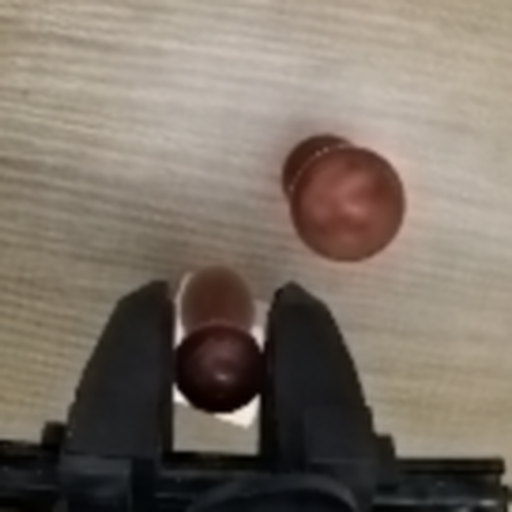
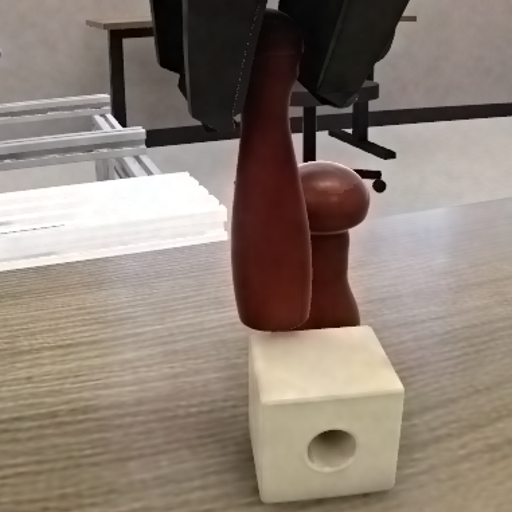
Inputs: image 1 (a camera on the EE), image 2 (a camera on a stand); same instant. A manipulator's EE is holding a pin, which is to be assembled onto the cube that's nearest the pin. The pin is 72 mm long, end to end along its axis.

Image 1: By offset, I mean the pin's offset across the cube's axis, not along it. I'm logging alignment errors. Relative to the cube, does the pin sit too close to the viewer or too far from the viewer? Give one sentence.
It sits too close to the viewer.
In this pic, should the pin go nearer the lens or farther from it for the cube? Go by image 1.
Farther
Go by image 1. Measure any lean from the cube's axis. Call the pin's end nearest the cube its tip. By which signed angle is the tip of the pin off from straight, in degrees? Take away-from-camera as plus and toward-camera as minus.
+3°
